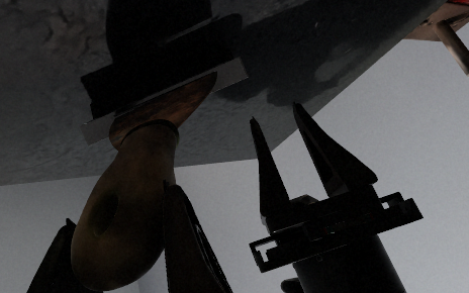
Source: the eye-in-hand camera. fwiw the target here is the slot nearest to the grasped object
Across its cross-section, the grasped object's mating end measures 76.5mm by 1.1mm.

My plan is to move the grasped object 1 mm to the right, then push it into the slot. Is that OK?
No. That move goes the wrong way. Swing the grasped object's tail end 9.1 degrees toward the top of the picture, pivoting on its leading end. Turn it 2.1 degrees clockwise, as seen from its tail end. Shift the grasped object 1 mm to the left. Then slide it straight in.
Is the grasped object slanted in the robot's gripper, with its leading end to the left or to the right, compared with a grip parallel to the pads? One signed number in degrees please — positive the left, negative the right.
-0.8
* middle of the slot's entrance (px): (164, 94)
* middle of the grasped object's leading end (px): (165, 95)
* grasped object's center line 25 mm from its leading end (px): (162, 104)
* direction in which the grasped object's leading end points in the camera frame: [0.07, -0.26, 0.96]
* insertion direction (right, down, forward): [0.07, -0.10, 0.99]
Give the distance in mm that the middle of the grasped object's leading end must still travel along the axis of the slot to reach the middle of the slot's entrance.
Can't tell exactly from nearly end-on: about 0 to 9 mm. A look from the side would help.
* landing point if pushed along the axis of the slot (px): (165, 94)
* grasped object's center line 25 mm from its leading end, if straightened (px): (162, 98)
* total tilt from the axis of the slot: 9.1 degrees
